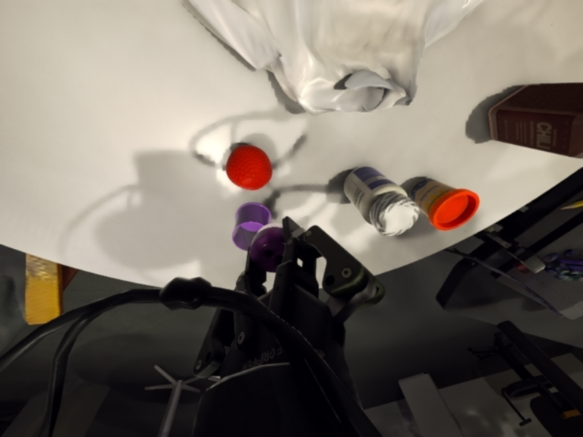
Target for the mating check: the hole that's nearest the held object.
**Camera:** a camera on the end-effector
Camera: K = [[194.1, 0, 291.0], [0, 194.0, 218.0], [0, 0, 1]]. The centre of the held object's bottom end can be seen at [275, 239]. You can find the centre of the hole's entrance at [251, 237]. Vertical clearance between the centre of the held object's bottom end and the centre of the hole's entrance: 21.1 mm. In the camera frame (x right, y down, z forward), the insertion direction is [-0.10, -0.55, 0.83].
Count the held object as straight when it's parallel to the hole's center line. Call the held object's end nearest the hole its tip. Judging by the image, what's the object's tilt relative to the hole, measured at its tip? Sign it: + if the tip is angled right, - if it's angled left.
4°
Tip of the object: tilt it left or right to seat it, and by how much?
Left by 4°
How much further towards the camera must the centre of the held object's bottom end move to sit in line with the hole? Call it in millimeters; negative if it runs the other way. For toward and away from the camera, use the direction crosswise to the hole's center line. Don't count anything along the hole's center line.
-14.6
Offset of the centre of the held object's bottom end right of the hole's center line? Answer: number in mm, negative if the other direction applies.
25.7
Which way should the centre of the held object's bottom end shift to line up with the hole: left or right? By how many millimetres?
25.7 mm left
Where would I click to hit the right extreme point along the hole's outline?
[269, 237]
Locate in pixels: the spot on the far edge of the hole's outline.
[251, 251]
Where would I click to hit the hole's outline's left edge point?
[233, 237]
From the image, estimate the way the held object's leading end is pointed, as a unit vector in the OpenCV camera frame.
[-0.05, -0.49, 0.87]
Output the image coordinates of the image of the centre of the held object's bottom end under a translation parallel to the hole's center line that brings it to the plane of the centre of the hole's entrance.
[274, 227]
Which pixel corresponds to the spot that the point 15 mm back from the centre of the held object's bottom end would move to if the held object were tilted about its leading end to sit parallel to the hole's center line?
[276, 249]
